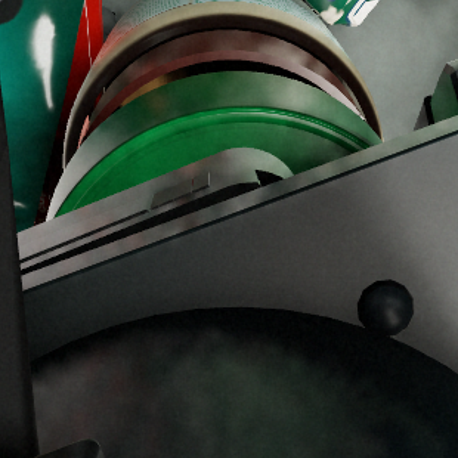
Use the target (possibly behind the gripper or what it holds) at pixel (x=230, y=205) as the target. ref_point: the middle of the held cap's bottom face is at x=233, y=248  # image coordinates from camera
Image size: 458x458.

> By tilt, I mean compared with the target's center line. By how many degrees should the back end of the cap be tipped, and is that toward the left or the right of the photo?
2°, toward the left.

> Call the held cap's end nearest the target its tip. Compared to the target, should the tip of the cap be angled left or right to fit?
Right.

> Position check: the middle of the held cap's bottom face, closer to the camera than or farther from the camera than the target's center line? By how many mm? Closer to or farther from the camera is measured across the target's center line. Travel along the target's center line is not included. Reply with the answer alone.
6.8 mm farther

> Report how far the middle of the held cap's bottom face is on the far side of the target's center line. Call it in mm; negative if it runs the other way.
6.8

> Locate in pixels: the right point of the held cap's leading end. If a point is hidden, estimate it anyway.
x=412, y=227

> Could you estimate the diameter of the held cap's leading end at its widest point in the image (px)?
370

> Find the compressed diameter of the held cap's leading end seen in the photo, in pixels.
336

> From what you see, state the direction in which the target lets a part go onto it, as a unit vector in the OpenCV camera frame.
[-0.12, -0.23, 0.97]

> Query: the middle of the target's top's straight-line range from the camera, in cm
18.1 cm

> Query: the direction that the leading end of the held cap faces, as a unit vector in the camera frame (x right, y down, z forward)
[-0.15, -0.24, 0.96]

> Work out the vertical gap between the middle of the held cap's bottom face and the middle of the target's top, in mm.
3.8

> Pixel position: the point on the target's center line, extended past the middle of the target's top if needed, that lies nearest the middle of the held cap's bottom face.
x=231, y=213
